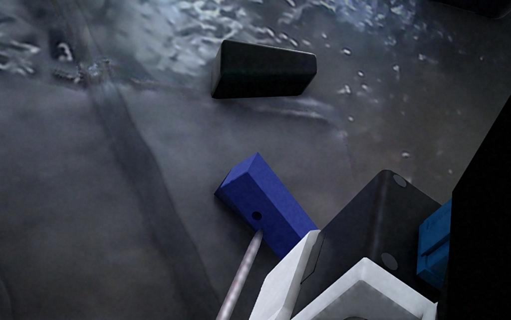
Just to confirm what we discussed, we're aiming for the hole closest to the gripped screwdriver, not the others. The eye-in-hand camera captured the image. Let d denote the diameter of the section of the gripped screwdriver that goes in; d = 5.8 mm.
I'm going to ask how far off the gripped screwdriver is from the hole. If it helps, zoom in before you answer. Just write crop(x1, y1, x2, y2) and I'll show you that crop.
crop(220, 180, 320, 280)
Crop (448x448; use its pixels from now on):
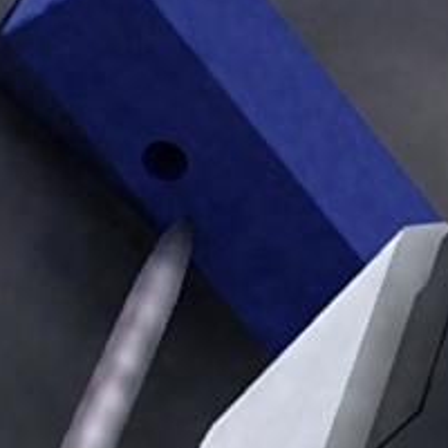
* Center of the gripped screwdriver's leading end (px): (187, 218)
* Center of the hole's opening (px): (165, 161)
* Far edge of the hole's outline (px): (157, 179)
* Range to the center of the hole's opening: 28.8 cm
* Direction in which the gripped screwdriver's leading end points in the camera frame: [0.25, -0.43, 0.87]
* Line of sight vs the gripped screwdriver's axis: 37.0 degrees
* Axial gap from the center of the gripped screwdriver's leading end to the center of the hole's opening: 10 mm
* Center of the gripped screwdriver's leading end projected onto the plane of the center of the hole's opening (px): (203, 176)
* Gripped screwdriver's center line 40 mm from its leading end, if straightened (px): (108, 414)
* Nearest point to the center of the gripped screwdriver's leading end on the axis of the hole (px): (147, 202)
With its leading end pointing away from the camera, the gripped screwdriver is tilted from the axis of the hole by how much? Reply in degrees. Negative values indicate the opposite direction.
1.2
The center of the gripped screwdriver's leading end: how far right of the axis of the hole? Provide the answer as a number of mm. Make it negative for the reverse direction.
6
